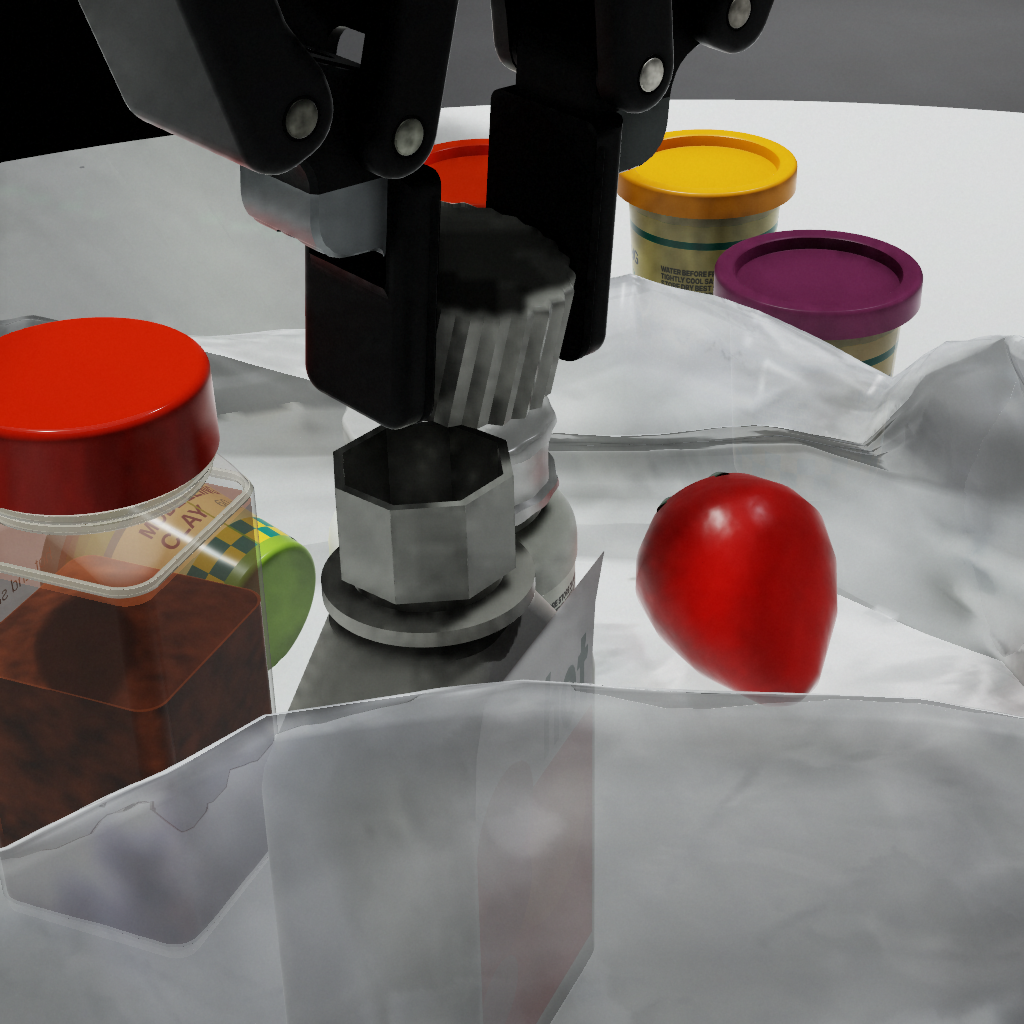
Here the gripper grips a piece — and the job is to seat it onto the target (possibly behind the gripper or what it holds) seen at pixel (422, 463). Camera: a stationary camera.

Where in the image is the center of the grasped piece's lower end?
(444, 363)

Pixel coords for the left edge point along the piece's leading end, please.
(335, 348)

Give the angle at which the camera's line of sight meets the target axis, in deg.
61

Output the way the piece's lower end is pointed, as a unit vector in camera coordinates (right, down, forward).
[-0.19, 0.78, 0.60]

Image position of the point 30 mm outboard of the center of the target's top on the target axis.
(413, 273)

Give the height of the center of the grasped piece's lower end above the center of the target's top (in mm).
8.4

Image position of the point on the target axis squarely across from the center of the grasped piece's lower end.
(420, 412)

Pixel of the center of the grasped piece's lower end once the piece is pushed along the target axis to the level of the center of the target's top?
(446, 412)

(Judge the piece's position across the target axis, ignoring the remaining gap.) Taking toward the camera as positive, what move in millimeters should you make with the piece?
15.6 mm

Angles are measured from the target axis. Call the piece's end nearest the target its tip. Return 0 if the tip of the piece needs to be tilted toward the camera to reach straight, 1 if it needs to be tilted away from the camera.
0

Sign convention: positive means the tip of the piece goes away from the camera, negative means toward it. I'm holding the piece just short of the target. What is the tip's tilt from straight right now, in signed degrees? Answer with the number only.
7
